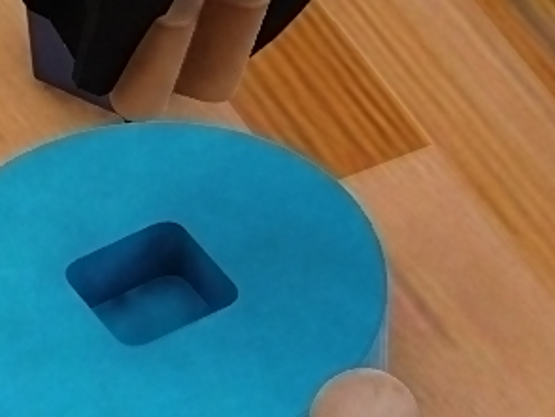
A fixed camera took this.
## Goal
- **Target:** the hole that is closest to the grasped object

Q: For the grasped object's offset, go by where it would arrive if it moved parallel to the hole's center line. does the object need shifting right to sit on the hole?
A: no
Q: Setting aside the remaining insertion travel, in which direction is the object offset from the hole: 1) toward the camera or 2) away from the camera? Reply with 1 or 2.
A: 2
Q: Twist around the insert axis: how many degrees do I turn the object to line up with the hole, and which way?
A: 1.7°, clockwise
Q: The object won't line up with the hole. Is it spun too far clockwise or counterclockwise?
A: It's spun 1.7° too far counterclockwise.
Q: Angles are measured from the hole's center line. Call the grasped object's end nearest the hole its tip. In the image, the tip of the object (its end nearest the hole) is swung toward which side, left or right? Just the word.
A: left
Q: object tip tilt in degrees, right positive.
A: -16.9
